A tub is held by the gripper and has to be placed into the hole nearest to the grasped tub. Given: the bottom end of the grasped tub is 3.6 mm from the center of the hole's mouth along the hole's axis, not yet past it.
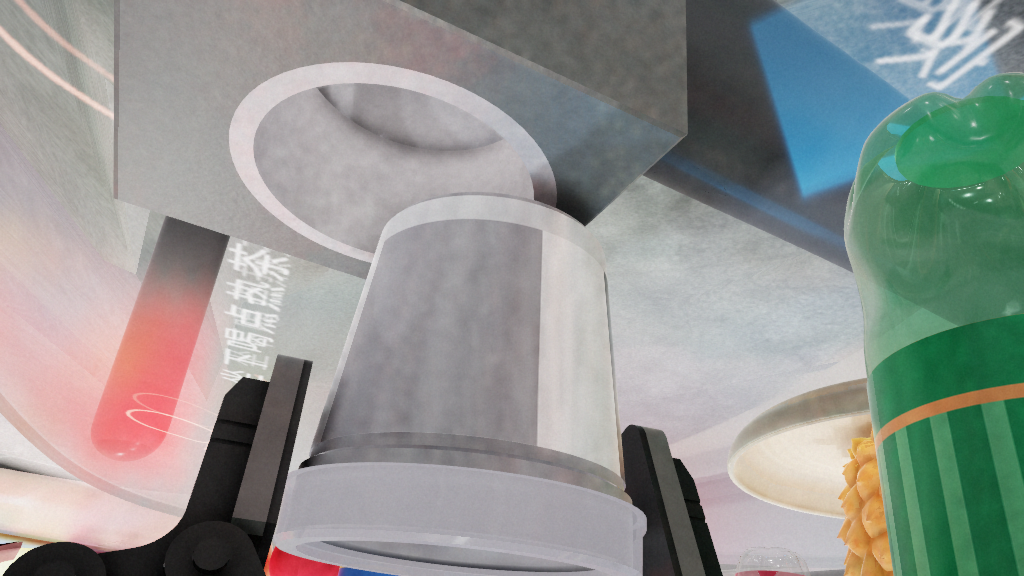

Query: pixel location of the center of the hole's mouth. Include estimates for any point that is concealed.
(395, 186)

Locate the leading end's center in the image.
(493, 252)

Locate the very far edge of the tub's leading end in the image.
(478, 298)

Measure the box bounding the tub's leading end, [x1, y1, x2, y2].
[384, 189, 603, 300]

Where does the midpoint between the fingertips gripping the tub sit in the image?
(468, 417)

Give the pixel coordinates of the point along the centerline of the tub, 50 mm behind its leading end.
(468, 468)

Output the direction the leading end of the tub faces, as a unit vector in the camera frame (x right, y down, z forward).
[0.09, -0.89, 0.45]

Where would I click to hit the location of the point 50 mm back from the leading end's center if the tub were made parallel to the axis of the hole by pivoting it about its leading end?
(463, 464)

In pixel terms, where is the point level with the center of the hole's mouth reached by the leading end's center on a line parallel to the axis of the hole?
(495, 239)

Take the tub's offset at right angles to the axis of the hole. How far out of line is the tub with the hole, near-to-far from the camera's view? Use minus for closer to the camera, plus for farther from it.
+13.0 mm

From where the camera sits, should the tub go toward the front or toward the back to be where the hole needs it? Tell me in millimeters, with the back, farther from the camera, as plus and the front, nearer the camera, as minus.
-13.0 mm

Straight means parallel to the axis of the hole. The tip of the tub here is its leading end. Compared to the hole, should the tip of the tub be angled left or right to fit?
Right.

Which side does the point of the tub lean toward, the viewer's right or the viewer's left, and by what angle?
The viewer's left, 1.6°

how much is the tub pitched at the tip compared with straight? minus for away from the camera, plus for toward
+2.6°

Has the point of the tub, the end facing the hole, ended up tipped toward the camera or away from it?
Toward the camera

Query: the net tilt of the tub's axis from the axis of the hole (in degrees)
3.1°
